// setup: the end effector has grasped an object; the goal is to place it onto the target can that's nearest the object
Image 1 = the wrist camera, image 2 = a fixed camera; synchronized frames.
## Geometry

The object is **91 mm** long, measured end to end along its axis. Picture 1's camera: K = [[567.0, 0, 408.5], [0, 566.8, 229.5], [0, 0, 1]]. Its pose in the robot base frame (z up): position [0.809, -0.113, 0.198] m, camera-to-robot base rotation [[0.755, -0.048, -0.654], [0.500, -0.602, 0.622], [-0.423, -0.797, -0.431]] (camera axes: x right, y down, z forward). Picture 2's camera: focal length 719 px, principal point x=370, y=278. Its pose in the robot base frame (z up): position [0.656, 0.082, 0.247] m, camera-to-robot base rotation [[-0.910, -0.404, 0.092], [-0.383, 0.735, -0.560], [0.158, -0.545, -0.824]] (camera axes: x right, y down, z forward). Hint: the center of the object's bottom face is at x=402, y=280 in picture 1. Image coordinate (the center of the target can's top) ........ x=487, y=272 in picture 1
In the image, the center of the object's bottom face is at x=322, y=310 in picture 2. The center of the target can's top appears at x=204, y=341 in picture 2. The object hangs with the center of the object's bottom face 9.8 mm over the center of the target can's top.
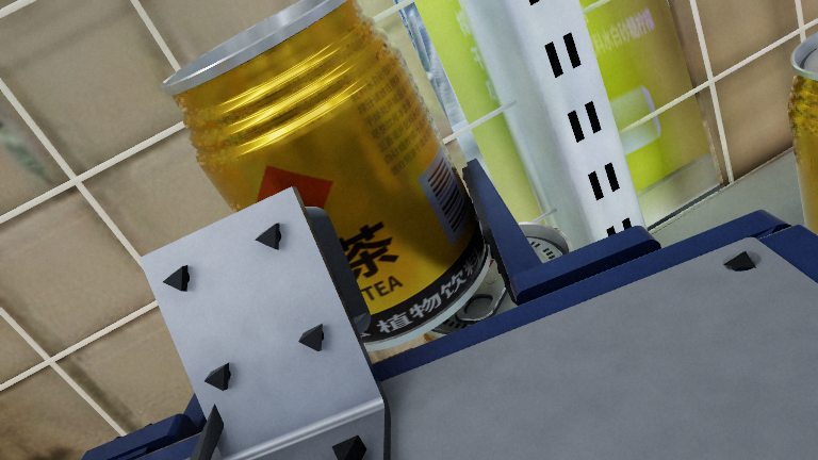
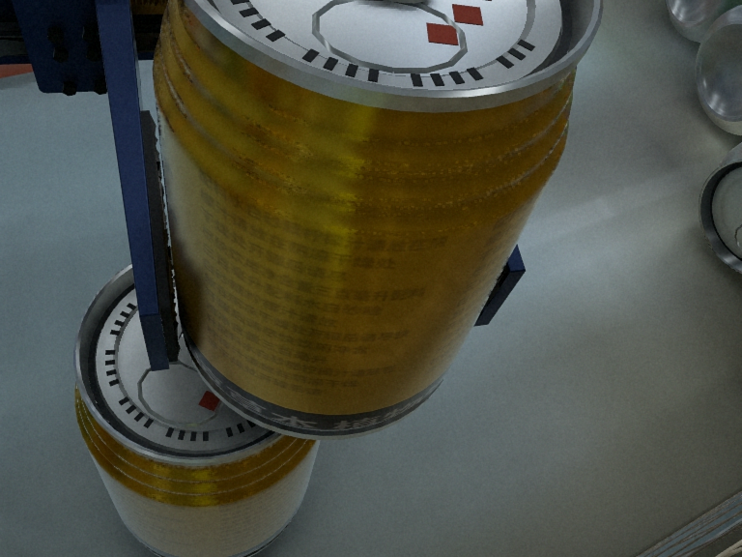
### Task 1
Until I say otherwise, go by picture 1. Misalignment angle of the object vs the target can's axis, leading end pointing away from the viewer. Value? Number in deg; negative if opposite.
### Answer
1.7
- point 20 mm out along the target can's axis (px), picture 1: x=465, y=225
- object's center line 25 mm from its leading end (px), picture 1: x=368, y=222
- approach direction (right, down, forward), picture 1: [0.42, 0.80, 0.43]
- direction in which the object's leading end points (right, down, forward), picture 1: [0.43, 0.78, 0.46]
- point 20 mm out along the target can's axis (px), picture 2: x=201, y=297
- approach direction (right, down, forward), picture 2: [-0.16, 0.54, 0.82]
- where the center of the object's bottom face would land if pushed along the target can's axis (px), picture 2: x=318, y=330
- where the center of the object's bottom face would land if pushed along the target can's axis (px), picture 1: x=414, y=301
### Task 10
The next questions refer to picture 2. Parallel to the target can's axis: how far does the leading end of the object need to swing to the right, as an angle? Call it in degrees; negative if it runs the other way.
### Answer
0.0
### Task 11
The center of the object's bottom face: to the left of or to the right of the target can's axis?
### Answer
right
